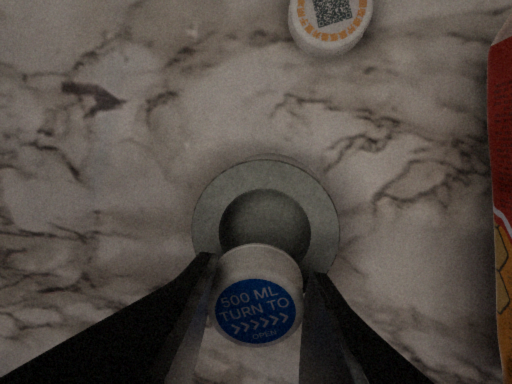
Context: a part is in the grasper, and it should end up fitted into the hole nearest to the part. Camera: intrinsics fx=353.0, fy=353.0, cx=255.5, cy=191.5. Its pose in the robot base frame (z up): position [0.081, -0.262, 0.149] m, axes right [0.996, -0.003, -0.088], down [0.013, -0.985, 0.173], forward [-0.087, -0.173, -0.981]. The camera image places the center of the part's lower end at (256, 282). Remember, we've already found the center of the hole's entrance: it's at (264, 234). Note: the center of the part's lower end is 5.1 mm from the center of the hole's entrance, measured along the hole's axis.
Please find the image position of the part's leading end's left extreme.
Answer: (211, 275)
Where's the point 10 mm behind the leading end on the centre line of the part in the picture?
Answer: (255, 301)
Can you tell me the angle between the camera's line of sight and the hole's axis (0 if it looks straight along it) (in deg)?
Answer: 17°
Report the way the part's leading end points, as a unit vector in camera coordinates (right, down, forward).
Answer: [0.03, -0.37, 0.93]
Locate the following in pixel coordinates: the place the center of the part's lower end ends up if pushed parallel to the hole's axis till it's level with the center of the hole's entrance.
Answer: (257, 276)
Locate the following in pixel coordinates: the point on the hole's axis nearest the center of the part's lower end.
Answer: (263, 238)
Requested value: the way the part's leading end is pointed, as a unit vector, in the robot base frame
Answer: [-0.06, 0.20, -0.98]
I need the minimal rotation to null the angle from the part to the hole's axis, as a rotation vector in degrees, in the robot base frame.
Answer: [-12, -3, 0]
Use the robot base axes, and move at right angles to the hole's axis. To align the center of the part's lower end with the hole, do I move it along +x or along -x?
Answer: +x
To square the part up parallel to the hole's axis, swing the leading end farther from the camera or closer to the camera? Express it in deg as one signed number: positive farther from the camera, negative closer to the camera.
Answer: 11
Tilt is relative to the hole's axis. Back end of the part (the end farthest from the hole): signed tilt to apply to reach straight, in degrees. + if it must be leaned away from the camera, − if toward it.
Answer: -11°
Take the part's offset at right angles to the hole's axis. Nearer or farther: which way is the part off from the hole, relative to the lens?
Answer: Farther
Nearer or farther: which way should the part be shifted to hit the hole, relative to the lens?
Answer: Nearer
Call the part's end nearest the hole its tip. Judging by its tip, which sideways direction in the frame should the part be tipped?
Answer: Right
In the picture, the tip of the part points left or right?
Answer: left
